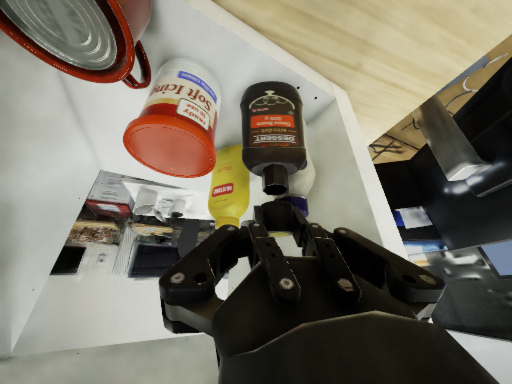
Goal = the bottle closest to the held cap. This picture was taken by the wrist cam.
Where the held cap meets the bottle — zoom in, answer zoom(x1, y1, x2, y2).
zoom(240, 160, 340, 260)
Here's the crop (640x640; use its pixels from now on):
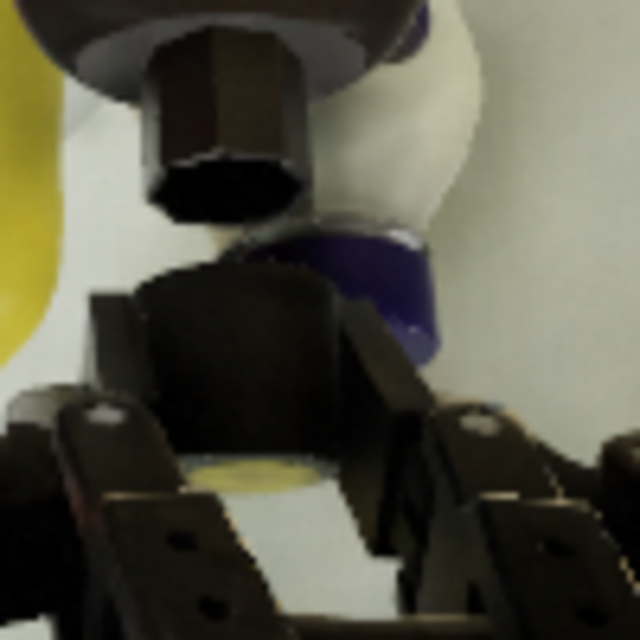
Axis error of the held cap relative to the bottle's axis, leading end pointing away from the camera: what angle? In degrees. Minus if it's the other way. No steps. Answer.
-1
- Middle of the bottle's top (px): (227, 192)
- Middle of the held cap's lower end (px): (230, 301)
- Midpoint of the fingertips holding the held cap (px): (222, 355)
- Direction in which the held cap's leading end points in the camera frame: [0.00, -0.90, 0.44]
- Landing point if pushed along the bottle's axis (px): (225, 203)
